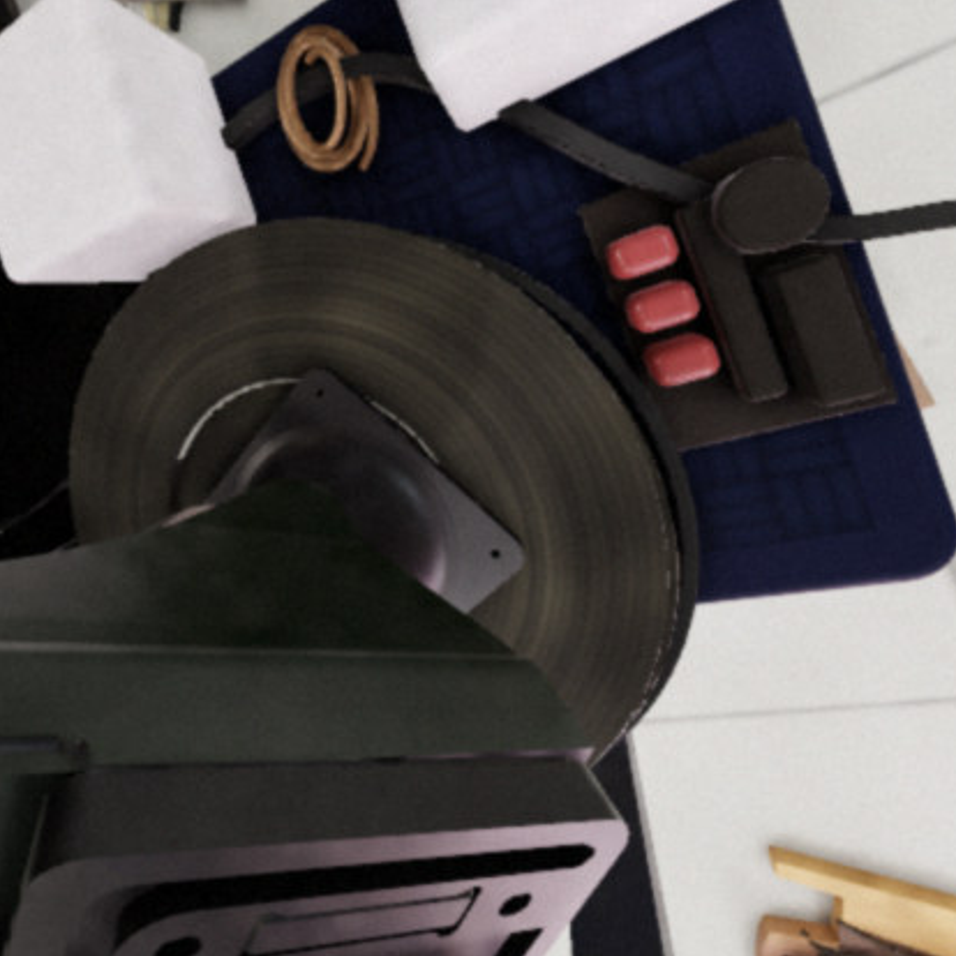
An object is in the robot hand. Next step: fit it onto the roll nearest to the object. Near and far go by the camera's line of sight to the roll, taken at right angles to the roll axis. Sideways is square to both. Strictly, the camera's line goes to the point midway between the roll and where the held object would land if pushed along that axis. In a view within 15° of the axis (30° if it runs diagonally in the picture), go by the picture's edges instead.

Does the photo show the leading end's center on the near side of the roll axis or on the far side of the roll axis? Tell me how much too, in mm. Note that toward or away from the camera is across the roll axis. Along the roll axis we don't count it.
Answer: 13 mm to the near side
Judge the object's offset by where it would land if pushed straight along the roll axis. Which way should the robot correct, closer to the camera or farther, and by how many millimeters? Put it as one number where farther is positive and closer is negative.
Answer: +13 mm
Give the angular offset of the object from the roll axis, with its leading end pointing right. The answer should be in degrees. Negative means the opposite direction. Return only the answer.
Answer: -1
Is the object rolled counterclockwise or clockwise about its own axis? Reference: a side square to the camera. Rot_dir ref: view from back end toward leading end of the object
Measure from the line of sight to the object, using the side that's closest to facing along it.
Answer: Clockwise
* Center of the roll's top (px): (303, 541)
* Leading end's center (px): (340, 536)
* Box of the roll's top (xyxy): [68, 220, 669, 831]
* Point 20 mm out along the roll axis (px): (278, 567)
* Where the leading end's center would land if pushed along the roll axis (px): (341, 534)
